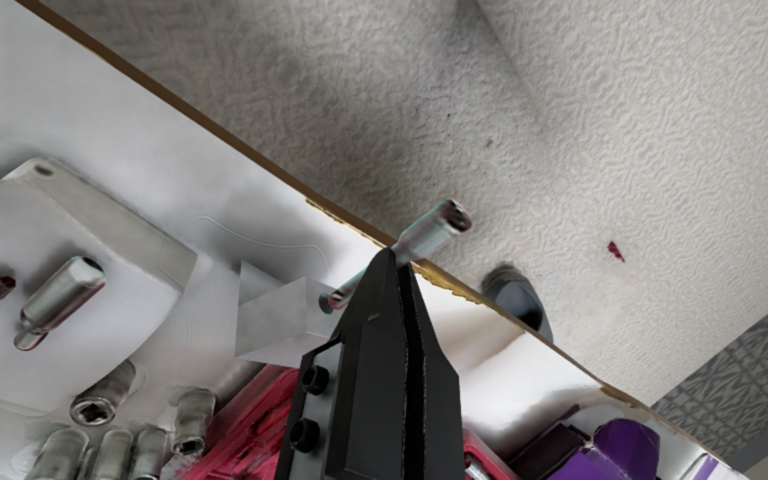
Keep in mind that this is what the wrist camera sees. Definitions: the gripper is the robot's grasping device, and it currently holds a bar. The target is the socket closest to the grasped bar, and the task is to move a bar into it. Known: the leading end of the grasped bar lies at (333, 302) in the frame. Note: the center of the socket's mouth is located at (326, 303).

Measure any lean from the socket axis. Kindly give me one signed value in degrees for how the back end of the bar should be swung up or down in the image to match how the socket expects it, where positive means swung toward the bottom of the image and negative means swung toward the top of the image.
+11°
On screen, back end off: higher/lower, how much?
Higher, 11°
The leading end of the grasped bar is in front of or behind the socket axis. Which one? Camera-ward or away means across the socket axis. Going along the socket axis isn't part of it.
in front
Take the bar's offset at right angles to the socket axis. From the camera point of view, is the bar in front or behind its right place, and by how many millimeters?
In front, 4 mm
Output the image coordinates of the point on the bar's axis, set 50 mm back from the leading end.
(464, 210)
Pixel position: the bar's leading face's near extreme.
(328, 305)
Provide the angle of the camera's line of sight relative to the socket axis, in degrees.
52°
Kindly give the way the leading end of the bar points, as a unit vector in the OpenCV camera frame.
[-0.72, 0.54, 0.44]
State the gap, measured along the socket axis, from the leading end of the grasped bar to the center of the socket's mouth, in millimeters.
5 mm
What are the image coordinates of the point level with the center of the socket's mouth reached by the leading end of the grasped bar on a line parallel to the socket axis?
(320, 308)
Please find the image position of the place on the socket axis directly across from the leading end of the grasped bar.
(339, 298)
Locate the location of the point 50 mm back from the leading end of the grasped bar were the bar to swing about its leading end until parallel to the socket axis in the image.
(483, 243)
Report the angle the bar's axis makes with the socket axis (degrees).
11°
